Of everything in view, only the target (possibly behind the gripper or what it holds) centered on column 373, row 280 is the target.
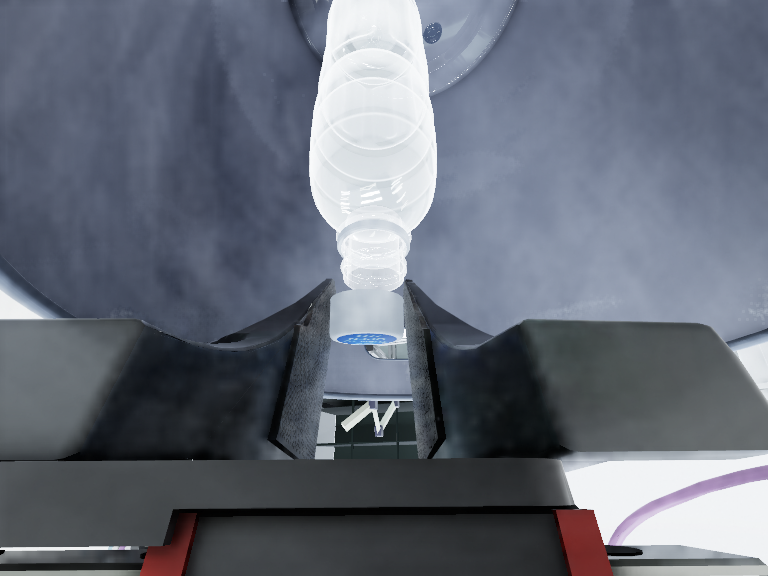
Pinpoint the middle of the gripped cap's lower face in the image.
(367, 301)
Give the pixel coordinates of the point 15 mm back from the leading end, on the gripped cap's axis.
(366, 335)
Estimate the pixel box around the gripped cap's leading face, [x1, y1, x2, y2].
[330, 288, 403, 310]
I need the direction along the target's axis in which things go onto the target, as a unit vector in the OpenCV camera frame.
[-0.02, -0.88, 0.47]
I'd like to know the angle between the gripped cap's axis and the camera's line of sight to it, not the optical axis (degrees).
72°
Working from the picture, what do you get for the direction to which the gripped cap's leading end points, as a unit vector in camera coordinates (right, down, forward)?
[-0.02, -0.94, 0.34]
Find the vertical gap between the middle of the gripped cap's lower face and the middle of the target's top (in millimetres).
4.9 mm
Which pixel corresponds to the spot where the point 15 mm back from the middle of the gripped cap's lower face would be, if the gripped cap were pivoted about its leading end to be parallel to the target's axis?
(366, 334)
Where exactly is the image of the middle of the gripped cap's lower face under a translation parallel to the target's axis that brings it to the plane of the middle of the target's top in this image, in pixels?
(367, 290)
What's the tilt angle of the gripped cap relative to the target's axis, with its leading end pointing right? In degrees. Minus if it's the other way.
0
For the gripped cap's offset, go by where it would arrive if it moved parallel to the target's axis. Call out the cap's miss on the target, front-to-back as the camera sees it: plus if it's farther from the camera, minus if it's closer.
+9.1 mm
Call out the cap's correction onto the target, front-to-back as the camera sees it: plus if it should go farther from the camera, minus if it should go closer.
-9.1 mm
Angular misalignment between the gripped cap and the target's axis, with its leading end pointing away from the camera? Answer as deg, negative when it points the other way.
-8
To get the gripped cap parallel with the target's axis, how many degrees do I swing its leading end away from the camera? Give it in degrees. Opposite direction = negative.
8
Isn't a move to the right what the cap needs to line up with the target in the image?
Yes
